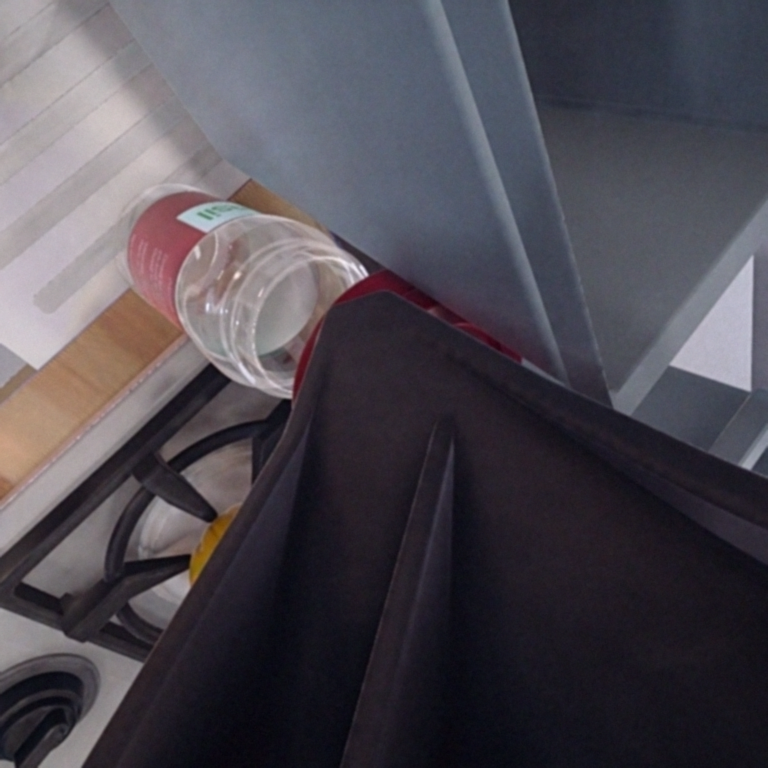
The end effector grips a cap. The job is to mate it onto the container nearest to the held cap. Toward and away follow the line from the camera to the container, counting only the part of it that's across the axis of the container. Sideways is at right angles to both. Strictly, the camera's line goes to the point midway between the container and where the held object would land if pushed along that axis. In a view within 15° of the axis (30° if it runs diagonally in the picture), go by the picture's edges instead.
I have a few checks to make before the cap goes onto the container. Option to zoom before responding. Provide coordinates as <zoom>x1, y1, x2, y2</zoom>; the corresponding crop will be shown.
<zoom>160, 180, 510, 530</zoom>
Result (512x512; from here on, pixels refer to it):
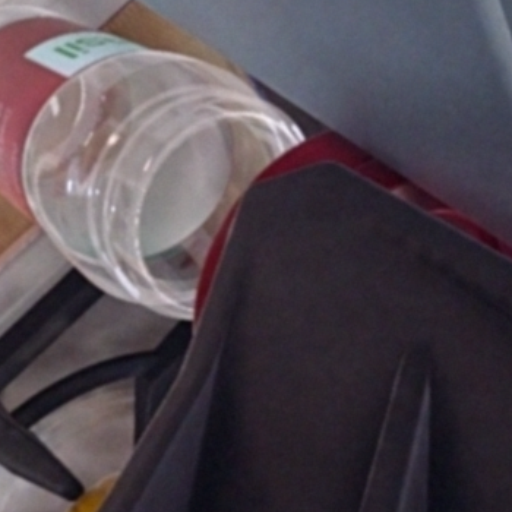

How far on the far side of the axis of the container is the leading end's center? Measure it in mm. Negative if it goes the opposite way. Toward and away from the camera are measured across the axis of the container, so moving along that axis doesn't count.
-1.7

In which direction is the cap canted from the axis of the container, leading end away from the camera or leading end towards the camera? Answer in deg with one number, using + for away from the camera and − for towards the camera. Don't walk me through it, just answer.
-1
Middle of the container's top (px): (229, 218)
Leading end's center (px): (332, 284)
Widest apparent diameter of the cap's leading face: 325 px
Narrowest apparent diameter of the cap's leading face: 226 px
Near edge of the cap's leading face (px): (221, 219)
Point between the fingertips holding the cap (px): (378, 281)
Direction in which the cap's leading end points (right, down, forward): [-0.62, -0.38, 0.69]
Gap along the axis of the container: 30.1 mm
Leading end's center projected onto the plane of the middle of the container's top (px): (220, 217)
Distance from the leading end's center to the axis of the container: 1.8 mm
